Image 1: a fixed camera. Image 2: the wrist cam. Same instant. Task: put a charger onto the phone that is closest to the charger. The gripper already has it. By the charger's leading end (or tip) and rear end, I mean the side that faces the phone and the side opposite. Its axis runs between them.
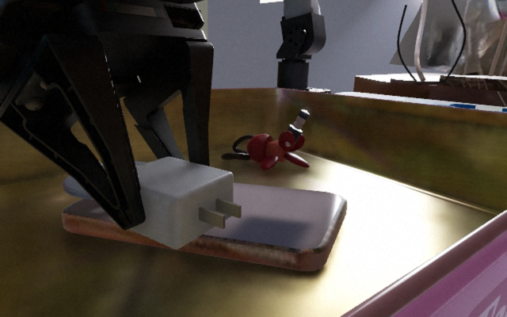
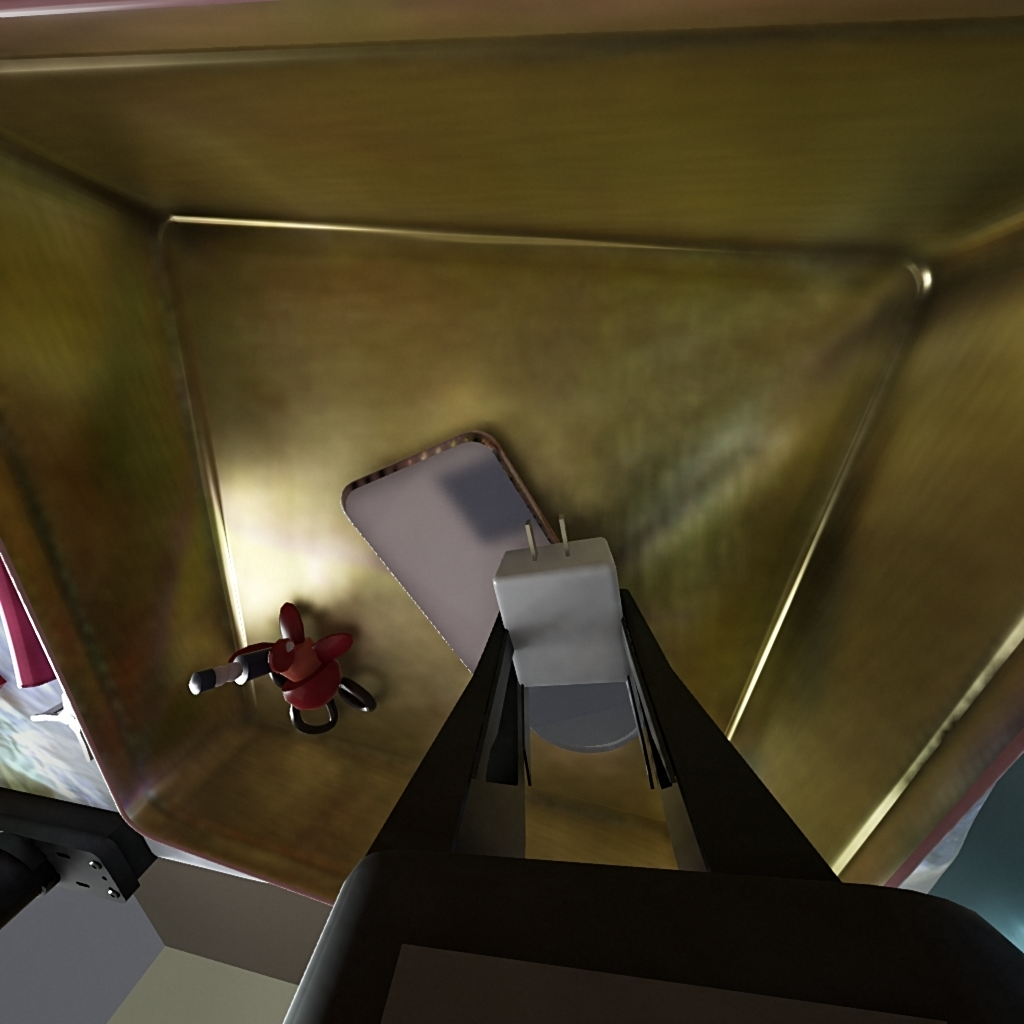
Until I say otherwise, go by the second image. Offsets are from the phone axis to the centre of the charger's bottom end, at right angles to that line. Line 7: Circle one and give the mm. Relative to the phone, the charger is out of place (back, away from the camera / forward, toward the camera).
Forward, toward the camera, 12.3 mm

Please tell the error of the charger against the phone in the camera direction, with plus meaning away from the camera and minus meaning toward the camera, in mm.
-12.3 mm

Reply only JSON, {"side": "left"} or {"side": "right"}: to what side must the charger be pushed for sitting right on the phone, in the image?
{"side": "left"}
